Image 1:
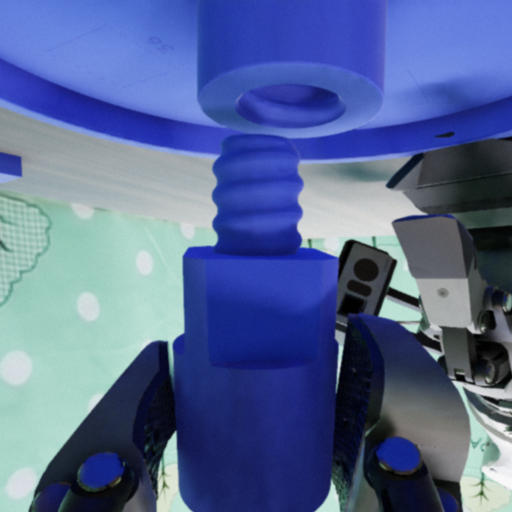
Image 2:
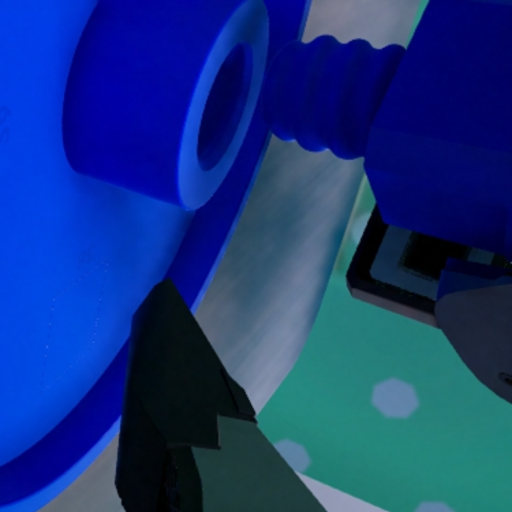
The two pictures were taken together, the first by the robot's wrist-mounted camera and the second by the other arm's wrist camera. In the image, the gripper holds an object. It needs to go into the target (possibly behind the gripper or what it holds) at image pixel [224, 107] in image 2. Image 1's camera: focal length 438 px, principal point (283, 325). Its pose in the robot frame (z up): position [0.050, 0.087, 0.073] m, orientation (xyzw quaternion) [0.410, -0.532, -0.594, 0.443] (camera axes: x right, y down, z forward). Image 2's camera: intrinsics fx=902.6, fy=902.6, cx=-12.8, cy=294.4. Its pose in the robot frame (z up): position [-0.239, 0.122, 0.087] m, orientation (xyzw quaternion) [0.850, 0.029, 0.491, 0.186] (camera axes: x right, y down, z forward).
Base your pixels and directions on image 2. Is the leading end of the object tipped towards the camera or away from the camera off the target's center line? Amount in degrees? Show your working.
If it were straight, the object would be seen about 76° from end-on
It's seen about 67° from end-on
Its back end leans 76 - 67 = 9° towards the camera, so its leading end points away from the camera
=> 9° away
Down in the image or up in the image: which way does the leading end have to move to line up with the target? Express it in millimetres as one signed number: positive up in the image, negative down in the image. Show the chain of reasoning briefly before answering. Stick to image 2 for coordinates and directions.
Leading end at (278, 84), target at (224, 107)
Gap along the axis ≈ 7.7 mm
Pushed straight in, it lands at (241, 75)
Its miss has a component of 35.7 px up in the image
Scale that way ≈ 5.16 px/mm
Offset = 35.7 / 5.16 = 6.9 mm
=> -6.9
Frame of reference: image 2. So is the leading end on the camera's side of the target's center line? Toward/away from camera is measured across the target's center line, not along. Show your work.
Image 2: leading end at (278, 84), target at (224, 107)
Image 1: leading end at (258, 139), target at (291, 109)
Let g be the gap along the axis, d the offset away from image 2's camera, and s the offset downward in image 2
s ≈ -6.9 mm
In image 2 it looks 8.5 mm out along the axis: 0.96 g + 0.29 d + 0.01 s = 8.5
In image 1 it looks 6.5 mm out along the axis: 0.94 g - 0.34 d - 0.09 s = 6.5
Solving: g = 7.7 mm, d = 4.0 mm
=> no
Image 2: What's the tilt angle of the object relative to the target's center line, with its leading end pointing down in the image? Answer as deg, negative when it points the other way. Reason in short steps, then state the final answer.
Leading end at (278, 84)
30 mm back along its center line: (434, 114)
If it were straight, that would be at (436, 123)
The difference has a component of 8.1 px up in the image
At about 5.8 px/mm, that's 8.1 / 5.8 = 1.4 mm
Its back end leans asin(1.4 / 30) = 3° that way, so its leading end points down in the image
=> +3
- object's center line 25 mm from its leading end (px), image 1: (257, 247)
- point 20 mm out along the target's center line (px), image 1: (289, 195)
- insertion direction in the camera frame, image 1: [0.02, -1.00, -0.10]
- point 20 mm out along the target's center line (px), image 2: (323, 134)
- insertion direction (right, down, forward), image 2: [-0.83, -0.34, 0.45]
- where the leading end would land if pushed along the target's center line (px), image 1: (258, 105)
